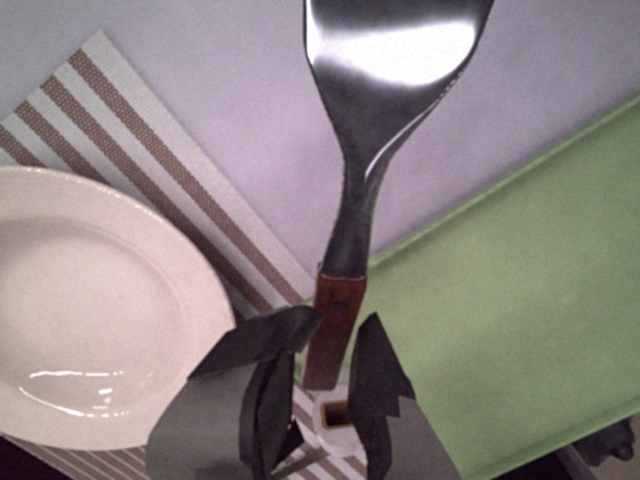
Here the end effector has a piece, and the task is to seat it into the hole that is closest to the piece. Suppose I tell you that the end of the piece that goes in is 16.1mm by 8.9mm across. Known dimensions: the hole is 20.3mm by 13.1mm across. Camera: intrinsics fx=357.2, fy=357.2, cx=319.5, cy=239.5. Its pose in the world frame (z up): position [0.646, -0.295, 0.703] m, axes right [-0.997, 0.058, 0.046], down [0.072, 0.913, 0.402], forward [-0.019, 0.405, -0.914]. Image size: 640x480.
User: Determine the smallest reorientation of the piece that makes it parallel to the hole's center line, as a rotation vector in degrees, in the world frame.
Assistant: [3, 3, 7]
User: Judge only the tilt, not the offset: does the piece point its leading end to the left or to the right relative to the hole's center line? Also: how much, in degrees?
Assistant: Left, 8 degrees
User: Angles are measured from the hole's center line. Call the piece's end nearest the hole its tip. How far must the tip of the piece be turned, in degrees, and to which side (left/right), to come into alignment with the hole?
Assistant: 8 degrees, right
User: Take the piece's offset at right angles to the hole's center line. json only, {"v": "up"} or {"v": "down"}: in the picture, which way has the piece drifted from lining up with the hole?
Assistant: {"v": "down"}
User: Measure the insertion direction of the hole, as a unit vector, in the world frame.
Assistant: [-0.03, 0.90, -0.44]
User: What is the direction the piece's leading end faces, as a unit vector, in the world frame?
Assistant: [0.10, 0.87, -0.48]
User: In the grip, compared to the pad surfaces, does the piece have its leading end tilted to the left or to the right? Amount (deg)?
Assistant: Left, 1 degree
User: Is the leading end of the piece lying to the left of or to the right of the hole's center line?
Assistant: Left
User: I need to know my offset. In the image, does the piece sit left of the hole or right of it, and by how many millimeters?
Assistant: Left of it, 9.6 mm
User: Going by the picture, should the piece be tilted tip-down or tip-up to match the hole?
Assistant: tip-down
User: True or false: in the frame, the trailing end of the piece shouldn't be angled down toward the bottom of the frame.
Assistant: True
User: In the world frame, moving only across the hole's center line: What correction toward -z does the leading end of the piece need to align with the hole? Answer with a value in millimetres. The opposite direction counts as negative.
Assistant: 1.7
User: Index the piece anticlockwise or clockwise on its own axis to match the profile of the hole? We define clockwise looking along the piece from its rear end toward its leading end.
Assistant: Anticlockwise
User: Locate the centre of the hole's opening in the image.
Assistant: (341, 413)
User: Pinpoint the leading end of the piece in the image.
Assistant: (318, 382)
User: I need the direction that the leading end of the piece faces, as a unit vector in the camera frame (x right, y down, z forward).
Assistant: [-0.07, 0.61, 0.79]
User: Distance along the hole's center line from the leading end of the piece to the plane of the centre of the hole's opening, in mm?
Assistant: Unclear from nearly end-on: about 60 to 86 mm. A look from the side would settle it.
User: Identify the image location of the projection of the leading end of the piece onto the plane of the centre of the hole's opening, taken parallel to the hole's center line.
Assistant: (325, 418)
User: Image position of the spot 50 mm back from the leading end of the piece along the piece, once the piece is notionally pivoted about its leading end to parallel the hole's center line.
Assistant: (308, 336)
